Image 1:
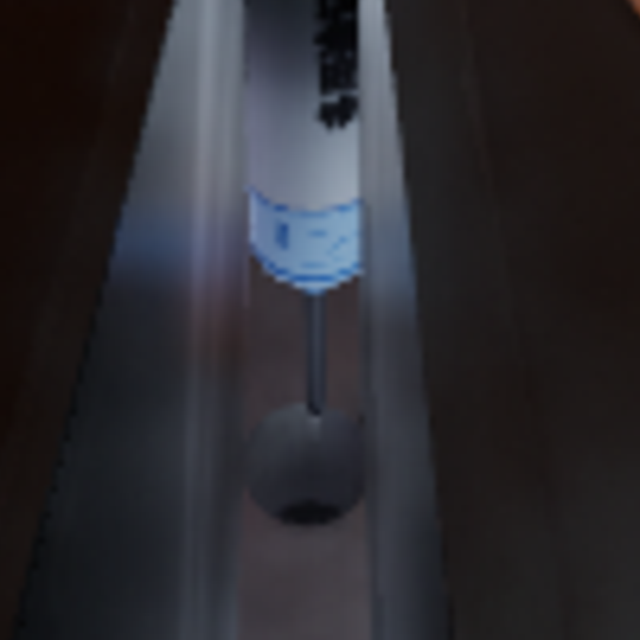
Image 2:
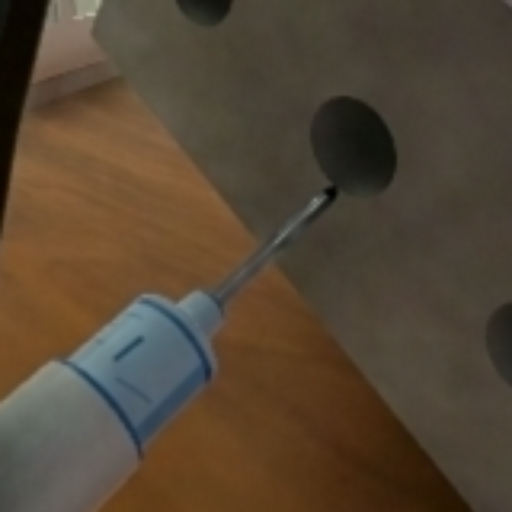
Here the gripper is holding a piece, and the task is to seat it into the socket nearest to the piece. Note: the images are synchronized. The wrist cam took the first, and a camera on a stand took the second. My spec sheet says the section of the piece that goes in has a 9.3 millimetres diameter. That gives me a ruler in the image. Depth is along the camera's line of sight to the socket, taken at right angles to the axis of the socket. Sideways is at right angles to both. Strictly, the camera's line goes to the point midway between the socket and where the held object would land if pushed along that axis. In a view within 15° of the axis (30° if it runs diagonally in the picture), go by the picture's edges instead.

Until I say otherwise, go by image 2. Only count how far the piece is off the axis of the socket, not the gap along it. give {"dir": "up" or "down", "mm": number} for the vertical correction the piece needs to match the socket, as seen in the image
{"dir": "up", "mm": 3.0}

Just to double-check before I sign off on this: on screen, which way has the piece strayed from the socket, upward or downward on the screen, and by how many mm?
Downward, 3.0 mm

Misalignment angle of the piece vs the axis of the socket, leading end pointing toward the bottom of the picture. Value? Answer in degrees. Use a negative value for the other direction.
-11

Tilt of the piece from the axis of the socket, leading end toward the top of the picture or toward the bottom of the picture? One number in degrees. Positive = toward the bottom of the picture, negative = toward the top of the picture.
-11

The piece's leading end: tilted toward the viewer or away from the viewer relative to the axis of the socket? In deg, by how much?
6° toward

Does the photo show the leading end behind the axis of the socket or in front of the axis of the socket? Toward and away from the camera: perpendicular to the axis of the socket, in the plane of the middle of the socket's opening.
Behind

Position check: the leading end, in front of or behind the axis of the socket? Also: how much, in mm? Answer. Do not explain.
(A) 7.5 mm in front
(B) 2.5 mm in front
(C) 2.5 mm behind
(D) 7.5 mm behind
C
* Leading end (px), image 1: [316, 411]
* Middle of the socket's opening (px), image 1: [307, 463]
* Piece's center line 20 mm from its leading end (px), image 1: [314, 268]
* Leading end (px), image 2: [335, 189]
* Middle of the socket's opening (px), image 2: [351, 147]
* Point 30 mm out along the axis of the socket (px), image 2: [119, 265]
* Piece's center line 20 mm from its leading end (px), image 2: [205, 310]
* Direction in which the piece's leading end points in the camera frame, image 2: [0.64, -0.49, 0.60]
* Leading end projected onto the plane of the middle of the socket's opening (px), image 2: [350, 181]
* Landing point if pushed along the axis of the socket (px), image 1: [316, 421]

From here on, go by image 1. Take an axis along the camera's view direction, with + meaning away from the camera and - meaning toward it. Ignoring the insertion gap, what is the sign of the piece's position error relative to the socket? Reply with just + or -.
+

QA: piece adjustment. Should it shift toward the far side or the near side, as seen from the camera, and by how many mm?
Near side, 3.8 mm

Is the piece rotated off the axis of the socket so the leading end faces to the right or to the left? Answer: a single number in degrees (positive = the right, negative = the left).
0
